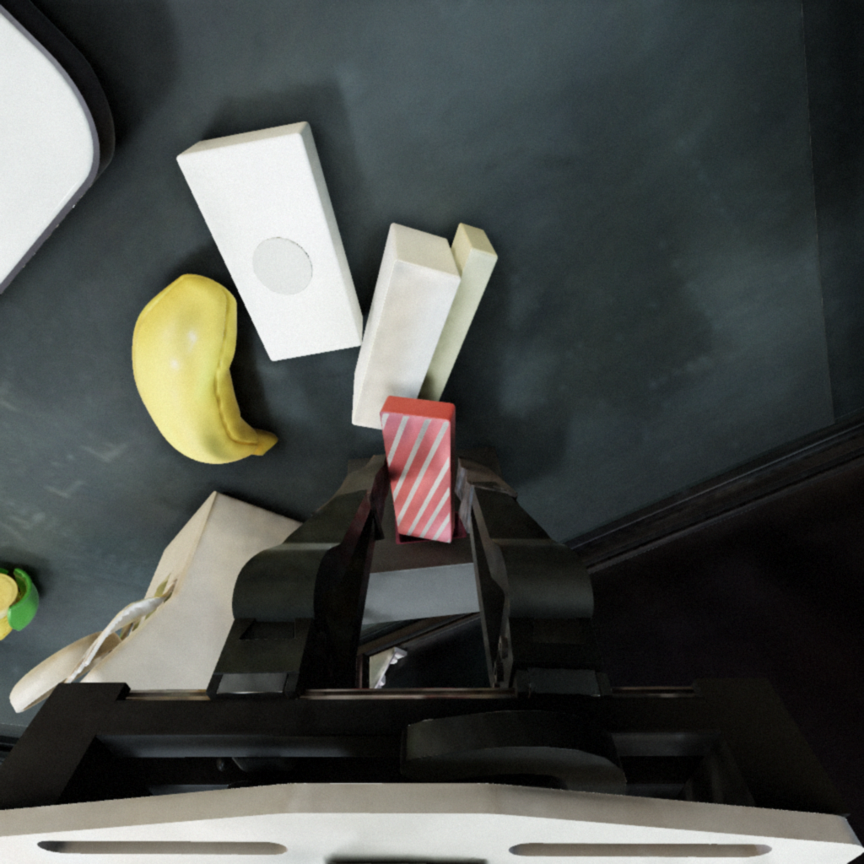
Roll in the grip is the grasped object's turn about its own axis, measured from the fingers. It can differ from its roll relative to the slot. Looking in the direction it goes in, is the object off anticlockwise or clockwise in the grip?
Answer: clockwise
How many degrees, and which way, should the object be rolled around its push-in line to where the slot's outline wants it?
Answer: 19° counterclockwise.
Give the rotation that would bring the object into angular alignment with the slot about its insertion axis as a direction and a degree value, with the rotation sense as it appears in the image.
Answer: anticlockwise 19 deg
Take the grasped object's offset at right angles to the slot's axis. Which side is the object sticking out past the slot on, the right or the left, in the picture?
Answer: left
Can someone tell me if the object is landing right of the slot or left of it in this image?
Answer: It's landing left of it.
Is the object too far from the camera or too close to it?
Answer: Too close to the camera, by 3 mm.
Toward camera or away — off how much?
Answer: 3 mm toward the camera.
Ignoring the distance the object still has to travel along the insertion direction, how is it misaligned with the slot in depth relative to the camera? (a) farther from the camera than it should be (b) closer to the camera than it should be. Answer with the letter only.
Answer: b
